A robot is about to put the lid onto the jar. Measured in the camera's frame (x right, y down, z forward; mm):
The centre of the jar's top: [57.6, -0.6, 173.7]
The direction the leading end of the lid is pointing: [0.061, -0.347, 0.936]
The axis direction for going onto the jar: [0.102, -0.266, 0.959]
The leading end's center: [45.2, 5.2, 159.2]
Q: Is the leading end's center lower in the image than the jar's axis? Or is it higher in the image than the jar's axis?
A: Lower

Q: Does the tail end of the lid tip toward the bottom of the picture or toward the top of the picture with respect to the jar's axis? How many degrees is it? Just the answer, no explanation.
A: 5° down

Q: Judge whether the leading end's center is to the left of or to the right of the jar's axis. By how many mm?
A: 11 mm left

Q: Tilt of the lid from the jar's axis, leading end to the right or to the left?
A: Left
